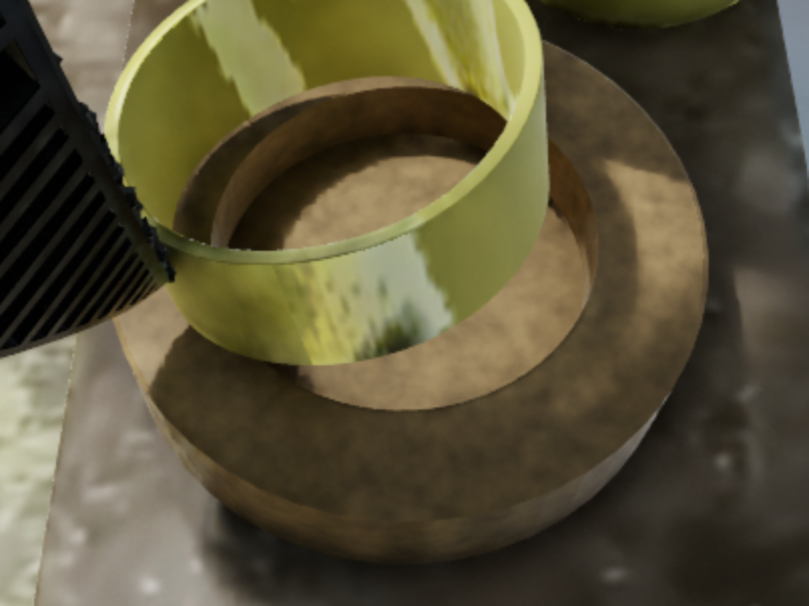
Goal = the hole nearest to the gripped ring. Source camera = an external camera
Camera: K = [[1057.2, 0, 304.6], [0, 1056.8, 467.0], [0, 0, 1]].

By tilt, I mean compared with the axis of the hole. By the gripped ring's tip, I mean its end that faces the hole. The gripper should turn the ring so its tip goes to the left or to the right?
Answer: So the tip goes to the left.
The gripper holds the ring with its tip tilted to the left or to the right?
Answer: The tip is tilted to the right.
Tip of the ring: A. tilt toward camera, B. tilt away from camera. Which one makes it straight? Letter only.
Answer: B
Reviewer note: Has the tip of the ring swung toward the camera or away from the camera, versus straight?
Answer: The tip has swung 7° toward the camera.
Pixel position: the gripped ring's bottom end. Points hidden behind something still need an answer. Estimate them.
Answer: (347, 208)
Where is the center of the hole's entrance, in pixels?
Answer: (402, 237)
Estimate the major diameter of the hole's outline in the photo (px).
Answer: 388 px
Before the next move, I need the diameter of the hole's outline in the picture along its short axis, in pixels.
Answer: 321 px
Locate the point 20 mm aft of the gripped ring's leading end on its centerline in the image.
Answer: (313, 88)
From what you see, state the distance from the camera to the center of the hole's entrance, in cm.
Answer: 14.8 cm
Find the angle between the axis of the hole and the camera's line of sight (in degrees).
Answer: 35°
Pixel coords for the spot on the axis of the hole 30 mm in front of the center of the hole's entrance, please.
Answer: (412, 79)
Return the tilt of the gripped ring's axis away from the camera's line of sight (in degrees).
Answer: 45°
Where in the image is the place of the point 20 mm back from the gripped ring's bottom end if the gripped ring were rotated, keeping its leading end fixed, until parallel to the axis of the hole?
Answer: (345, 101)
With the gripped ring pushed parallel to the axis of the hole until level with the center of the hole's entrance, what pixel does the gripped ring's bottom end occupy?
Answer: (348, 236)
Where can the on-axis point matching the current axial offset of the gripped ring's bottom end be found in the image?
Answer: (404, 208)
